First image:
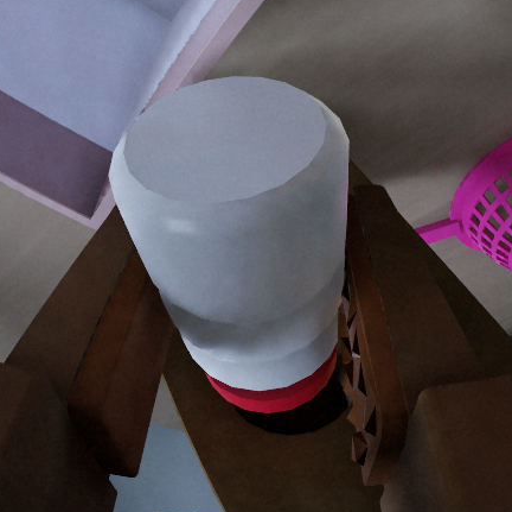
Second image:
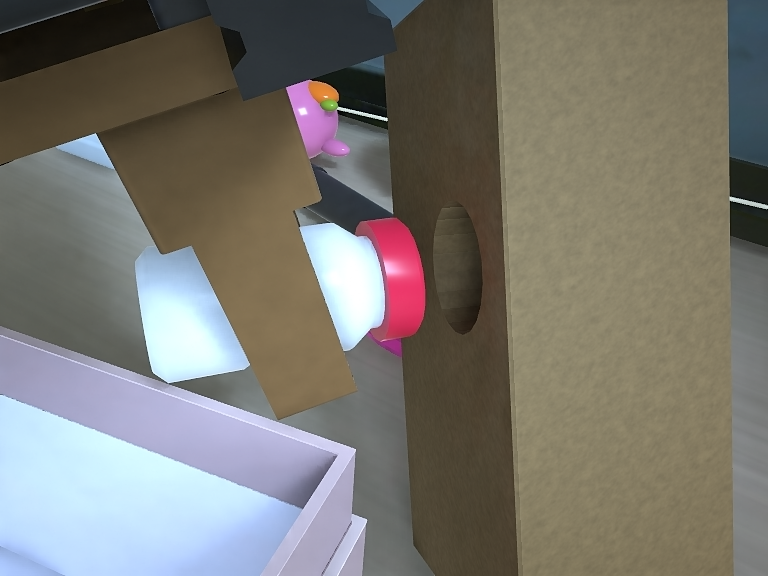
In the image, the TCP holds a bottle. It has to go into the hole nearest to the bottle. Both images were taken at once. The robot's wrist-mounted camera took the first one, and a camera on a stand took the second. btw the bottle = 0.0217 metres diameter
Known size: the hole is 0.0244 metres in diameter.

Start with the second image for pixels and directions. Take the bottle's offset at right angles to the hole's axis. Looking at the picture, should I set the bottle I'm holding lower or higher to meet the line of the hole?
higher
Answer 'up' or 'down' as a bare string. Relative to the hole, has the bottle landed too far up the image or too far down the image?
down
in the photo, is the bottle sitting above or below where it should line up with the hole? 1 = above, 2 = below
2
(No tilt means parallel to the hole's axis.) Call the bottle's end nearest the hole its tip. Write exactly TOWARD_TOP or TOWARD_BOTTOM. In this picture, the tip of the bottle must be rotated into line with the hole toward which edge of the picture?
TOWARD_BOTTOM
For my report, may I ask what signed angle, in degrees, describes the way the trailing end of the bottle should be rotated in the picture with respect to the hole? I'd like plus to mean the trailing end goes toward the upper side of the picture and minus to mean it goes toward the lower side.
+4°
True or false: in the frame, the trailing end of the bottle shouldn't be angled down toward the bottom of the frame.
True
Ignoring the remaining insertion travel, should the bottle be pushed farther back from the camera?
Yes.
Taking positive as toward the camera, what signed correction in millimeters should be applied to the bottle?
-3 mm
